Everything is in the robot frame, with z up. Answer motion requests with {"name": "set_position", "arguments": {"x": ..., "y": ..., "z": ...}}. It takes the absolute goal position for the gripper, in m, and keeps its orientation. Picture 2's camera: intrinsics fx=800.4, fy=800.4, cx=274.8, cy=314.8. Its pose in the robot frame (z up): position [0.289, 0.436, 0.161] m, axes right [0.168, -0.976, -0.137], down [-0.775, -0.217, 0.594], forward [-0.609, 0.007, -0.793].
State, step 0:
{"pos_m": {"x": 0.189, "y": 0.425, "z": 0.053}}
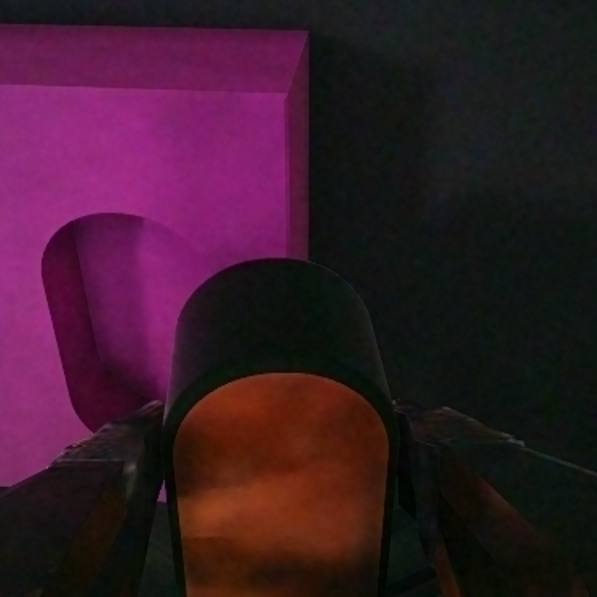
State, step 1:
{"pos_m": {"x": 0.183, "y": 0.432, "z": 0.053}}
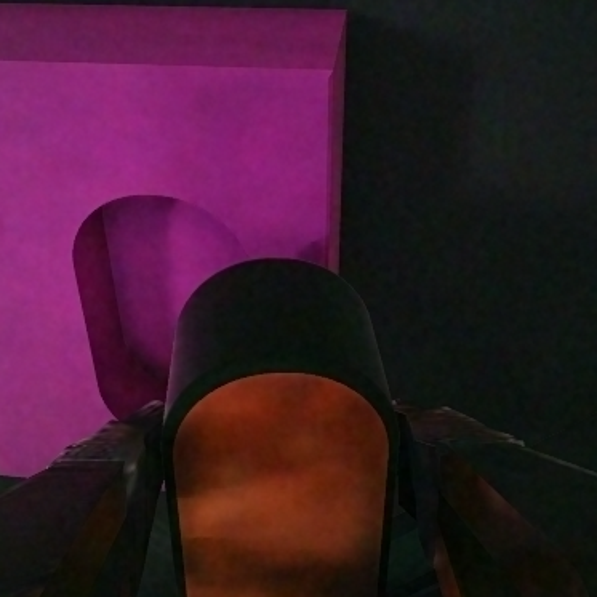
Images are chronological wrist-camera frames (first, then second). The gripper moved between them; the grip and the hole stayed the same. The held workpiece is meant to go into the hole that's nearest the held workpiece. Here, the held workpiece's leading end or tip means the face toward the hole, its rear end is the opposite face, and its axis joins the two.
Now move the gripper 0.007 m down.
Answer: {"name": "set_position", "arguments": {"x": 0.183, "y": 0.432, "z": 0.046}}
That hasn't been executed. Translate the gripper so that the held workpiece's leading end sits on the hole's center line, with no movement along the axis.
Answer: {"name": "set_position", "arguments": {"x": 0.179, "y": 0.458, "z": 0.053}}
